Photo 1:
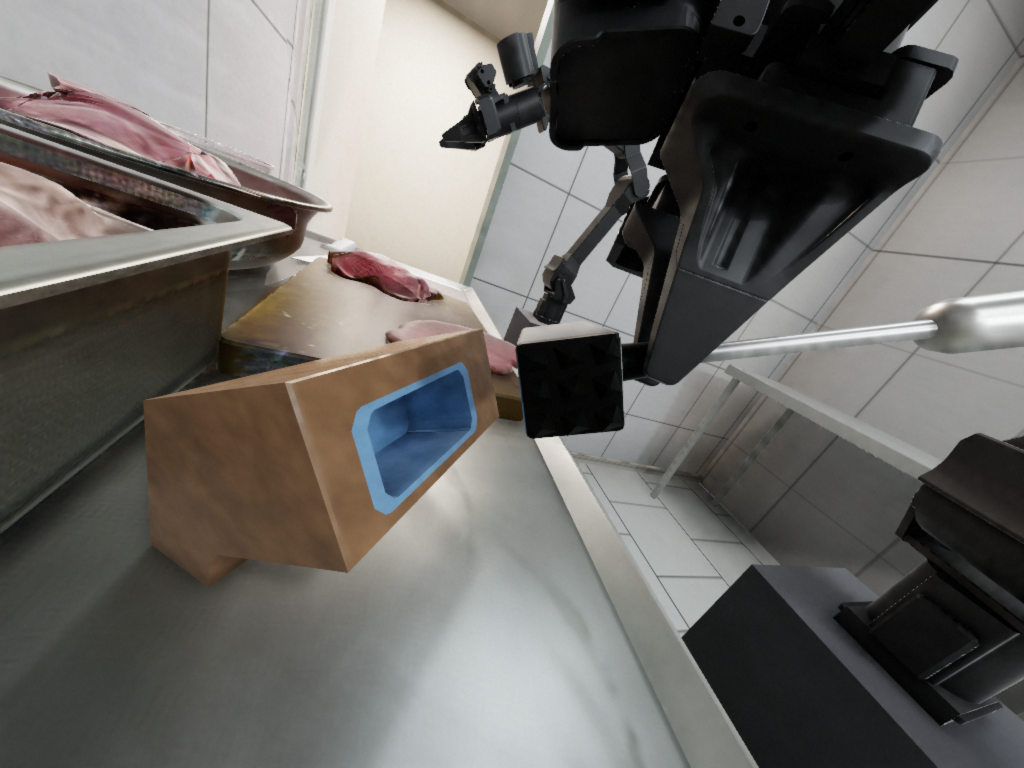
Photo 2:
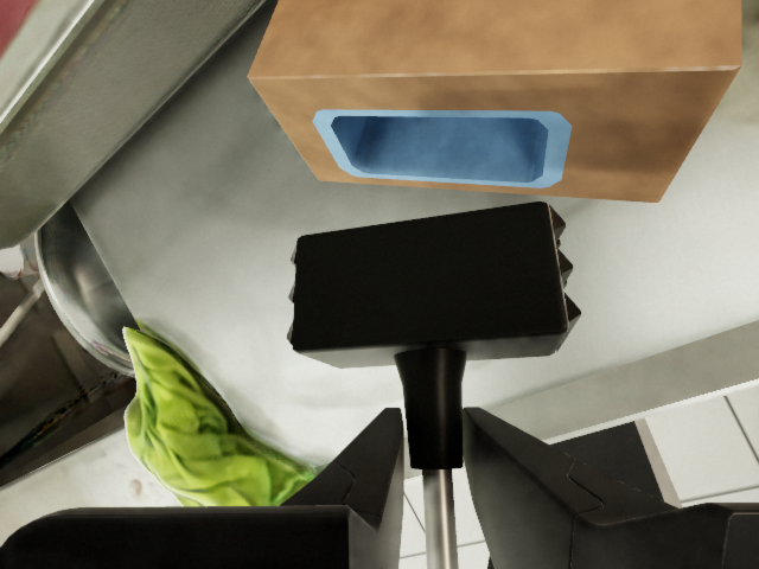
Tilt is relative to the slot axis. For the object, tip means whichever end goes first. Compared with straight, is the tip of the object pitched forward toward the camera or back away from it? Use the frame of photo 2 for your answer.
The tip is pitched back away from the camera.
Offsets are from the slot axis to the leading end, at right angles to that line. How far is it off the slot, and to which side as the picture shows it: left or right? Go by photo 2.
2.6 mm to the right
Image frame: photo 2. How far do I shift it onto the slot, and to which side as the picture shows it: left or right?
2.6 mm to the left
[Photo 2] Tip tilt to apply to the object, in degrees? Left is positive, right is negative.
-15°
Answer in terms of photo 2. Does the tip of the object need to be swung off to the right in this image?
Yes.
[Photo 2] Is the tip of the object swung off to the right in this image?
No.
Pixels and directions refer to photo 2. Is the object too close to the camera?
Yes.
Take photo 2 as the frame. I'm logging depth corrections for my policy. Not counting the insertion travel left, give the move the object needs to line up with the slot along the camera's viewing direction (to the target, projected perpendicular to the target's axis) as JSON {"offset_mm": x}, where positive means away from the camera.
{"offset_mm": 16.5}
